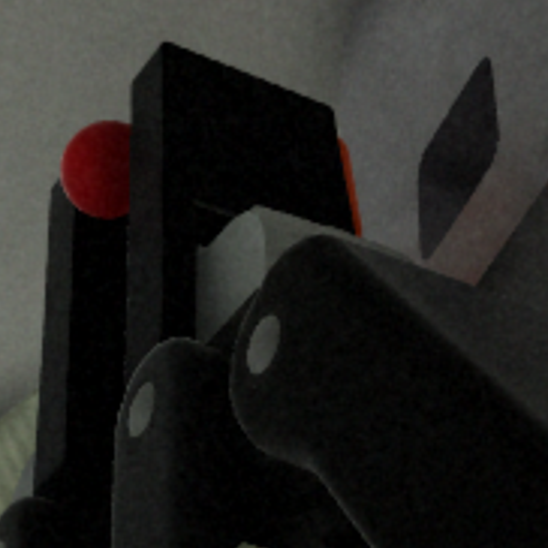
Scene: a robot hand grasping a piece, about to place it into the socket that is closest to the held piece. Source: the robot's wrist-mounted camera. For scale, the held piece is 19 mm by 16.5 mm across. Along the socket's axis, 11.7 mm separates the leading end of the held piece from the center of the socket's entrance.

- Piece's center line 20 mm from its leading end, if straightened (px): (147, 183)
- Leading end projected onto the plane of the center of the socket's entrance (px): (416, 269)
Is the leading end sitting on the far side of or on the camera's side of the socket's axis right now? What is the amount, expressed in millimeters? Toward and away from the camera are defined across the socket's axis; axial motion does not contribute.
2 mm to the far side
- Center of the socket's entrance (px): (455, 157)
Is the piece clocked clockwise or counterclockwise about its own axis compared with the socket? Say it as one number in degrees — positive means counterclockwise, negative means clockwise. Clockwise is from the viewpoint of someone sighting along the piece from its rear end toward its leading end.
0
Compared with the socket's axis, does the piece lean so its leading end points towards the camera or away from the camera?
Away
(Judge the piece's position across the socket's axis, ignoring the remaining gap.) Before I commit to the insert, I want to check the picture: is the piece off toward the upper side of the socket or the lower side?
It's off toward the lower side in the picture.
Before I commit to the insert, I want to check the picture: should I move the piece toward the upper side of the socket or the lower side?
Move it toward the upper side in the picture.
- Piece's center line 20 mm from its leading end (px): (159, 184)
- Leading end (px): (319, 238)
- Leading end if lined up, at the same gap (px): (359, 125)
